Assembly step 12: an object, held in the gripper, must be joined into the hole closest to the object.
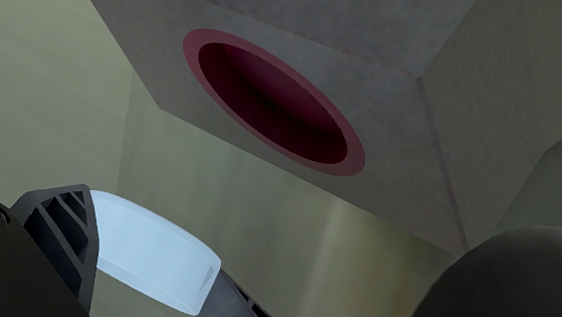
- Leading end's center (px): (155, 224)
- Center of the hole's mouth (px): (270, 104)
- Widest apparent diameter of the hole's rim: 181 px
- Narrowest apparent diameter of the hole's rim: 63 px
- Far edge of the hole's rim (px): (251, 127)
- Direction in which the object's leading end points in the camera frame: [0.47, -0.84, 0.27]
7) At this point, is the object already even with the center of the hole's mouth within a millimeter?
No
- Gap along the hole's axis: 30.4 mm
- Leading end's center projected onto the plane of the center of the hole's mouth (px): (239, 117)
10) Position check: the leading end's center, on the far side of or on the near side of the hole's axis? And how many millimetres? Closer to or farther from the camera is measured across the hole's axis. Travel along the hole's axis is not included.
Far side, 18.1 mm
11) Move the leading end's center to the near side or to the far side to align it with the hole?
Near side
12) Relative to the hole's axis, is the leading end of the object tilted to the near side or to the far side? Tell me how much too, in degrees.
Near side, 2°
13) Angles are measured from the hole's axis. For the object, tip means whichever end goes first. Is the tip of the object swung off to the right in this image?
No.
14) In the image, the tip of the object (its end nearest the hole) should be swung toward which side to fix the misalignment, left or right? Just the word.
right
